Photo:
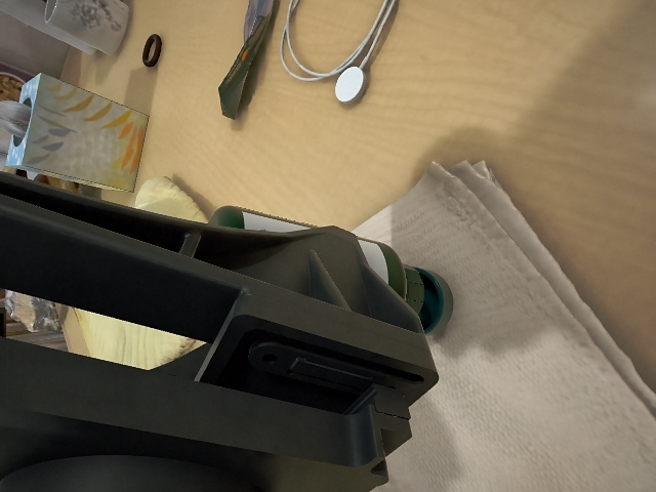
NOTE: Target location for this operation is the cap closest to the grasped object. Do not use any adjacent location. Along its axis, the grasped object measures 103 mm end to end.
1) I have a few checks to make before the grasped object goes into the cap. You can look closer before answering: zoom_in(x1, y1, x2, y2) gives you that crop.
zoom_in(350, 230, 490, 370)
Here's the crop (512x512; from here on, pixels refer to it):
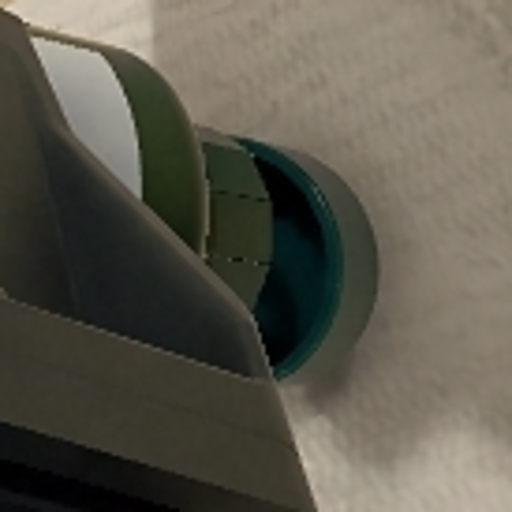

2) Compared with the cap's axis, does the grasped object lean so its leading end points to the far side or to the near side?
Near side

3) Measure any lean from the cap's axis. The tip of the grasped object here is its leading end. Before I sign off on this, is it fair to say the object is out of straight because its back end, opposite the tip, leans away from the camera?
Yes

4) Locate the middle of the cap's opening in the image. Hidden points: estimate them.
(217, 262)

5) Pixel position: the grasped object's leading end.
(190, 240)

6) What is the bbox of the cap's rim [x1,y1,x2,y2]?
[116, 148, 328, 379]

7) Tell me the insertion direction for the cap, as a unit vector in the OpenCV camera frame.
[0.63, 0.14, 0.77]

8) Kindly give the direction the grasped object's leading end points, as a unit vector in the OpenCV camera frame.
[0.86, 0.18, 0.47]

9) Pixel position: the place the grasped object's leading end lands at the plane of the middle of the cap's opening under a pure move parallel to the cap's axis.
(218, 242)
